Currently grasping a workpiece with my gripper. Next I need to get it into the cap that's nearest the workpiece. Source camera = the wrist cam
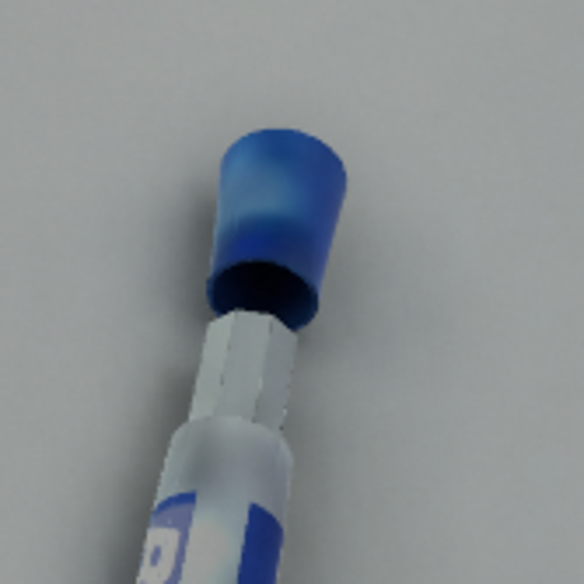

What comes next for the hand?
It's lined up and straight, so slide it straight in.

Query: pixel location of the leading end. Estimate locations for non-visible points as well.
[251, 342]

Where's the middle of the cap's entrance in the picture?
[262, 298]

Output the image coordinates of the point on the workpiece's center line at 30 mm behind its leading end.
[217, 525]

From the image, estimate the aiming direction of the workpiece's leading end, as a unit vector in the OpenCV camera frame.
[0.16, -0.86, 0.49]

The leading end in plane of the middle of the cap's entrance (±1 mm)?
no

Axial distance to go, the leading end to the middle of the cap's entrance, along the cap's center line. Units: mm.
7.9 mm

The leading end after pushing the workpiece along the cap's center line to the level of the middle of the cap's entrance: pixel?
[259, 298]
